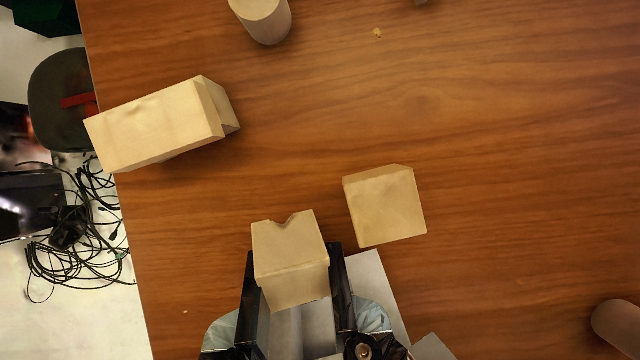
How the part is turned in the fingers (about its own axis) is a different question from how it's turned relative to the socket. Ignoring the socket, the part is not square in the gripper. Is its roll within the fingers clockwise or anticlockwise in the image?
Anticlockwise

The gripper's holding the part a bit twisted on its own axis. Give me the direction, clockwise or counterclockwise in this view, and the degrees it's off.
Counterclockwise, 10°

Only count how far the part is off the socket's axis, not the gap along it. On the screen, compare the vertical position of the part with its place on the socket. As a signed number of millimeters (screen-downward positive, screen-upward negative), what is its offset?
-11.5 mm

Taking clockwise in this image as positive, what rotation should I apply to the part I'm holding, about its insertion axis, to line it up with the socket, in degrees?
+8°

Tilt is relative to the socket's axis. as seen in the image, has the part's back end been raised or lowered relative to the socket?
it's been raised.

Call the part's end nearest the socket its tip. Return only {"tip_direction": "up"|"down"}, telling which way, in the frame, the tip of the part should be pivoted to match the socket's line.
{"tip_direction": "up"}

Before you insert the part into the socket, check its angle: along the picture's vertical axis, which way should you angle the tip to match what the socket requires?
Up

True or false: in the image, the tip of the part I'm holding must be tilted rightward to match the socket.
True

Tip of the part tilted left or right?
Left

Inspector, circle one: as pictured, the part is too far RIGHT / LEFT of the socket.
Left
